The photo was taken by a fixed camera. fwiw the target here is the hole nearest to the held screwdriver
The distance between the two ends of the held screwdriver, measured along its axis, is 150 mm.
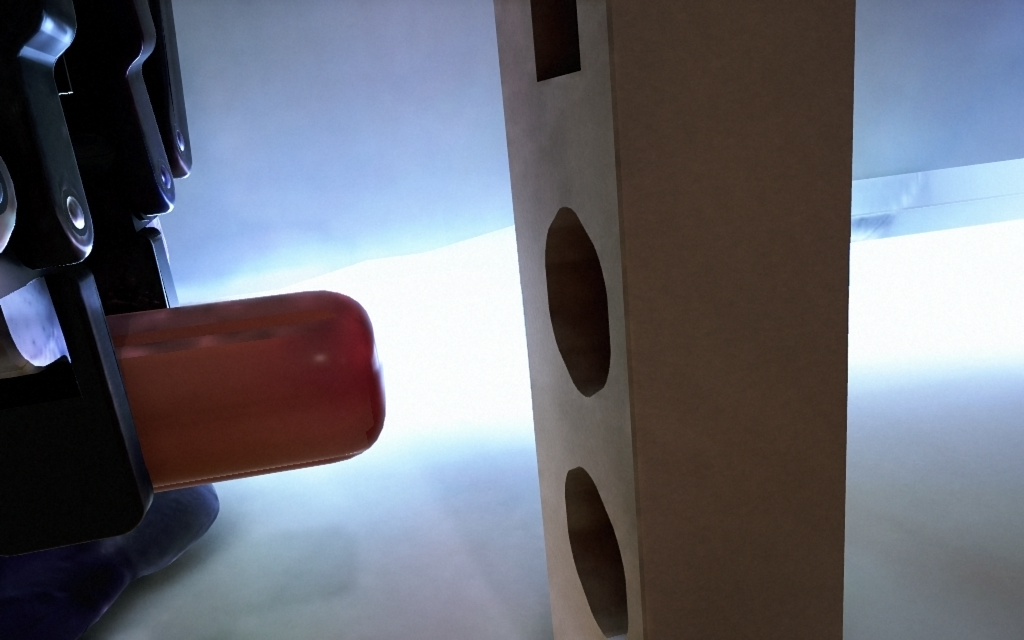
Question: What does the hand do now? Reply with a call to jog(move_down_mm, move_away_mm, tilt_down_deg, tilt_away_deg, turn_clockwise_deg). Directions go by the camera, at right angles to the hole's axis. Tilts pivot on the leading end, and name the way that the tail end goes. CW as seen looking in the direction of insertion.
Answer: jog(-5.8, -1.8, 1, -3, 0)
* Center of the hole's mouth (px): (574, 303)
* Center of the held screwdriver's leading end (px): (384, 368)
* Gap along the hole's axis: 34 mm
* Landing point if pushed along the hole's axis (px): (576, 335)
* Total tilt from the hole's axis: 3 deg
